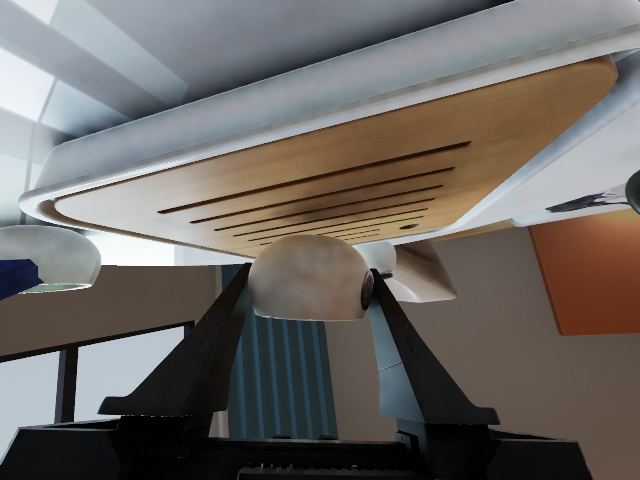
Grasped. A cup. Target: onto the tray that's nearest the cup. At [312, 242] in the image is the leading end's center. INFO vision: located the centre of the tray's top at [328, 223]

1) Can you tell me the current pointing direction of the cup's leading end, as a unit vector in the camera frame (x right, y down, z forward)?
[0.04, -0.98, 0.22]
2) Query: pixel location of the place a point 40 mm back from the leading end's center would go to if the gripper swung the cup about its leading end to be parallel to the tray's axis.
[321, 314]
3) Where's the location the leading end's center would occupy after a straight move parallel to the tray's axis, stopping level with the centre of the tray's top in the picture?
[309, 218]
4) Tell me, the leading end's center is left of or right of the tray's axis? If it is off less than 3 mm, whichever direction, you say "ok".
left
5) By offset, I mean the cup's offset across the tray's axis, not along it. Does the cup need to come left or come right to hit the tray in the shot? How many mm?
Right, 10.9 mm
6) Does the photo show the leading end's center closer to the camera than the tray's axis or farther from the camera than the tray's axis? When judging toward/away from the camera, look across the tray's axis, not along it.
closer
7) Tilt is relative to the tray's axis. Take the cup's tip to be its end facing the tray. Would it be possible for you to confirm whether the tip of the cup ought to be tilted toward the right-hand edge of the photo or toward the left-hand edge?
It ought to be tilted toward the left-hand edge.
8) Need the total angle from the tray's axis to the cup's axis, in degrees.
9°
